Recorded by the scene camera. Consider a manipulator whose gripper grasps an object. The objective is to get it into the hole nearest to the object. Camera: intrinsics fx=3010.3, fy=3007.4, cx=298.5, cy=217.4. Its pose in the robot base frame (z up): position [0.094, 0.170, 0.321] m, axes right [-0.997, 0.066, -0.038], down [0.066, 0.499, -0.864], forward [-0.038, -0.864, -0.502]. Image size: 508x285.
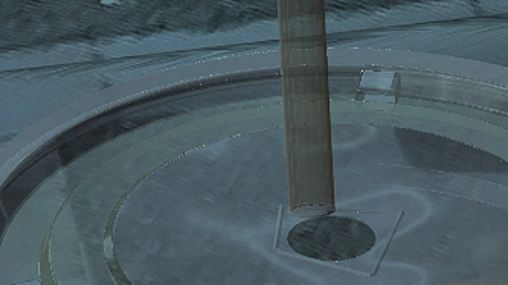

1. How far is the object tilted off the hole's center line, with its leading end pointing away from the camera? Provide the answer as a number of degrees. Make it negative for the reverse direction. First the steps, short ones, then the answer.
If it were straight, the object would be seen about 60° from end-on
It's seen about 74° from end-on
Its tail end leans 74 - 60 = 14° away from the camera, so its leading end points toward the camera
Answer: -14

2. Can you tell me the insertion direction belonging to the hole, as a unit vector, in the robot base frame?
[0.00, 0.00, -1.00]

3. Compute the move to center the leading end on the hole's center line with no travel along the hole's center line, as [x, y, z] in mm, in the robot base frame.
[-3.8, 1.6, 0.0]

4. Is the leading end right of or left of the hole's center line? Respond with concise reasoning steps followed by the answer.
Leading end at [312, 211], hole at [343, 234]
Gap along the axis ≈ 2.8 mm
Pushed straight in, it lands at [312, 230]
Its miss has a component of 30.6 px left
Scale that way ≈ 7.87 px/mm
Offset = 30.6 / 7.87 = 3.9 mm
Answer: left

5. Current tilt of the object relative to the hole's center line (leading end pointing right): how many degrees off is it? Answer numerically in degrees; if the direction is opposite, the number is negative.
1

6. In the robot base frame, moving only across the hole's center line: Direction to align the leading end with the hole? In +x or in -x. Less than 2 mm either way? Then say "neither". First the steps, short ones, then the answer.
Move right ≈ 3.9 mm, along [-1.00, 0.06, 0.00]
Move away from the camera ≈ -1.4 mm, along [-0.06, -1.00, 0.00]
x: 3.9 × -1.0 + -1.4 × -0.06 = -3.8 mm
Answer: -x

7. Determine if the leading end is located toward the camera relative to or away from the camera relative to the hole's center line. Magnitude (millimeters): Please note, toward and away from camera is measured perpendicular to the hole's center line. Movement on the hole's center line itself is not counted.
away, 1.4 mm

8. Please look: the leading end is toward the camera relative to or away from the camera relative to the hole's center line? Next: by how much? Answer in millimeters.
away, 1.4 mm
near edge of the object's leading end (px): [312, 217]
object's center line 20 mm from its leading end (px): [303, 57]
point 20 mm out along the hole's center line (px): [338, 95]
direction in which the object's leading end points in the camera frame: [0.05, 0.96, 0.28]
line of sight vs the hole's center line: 60°
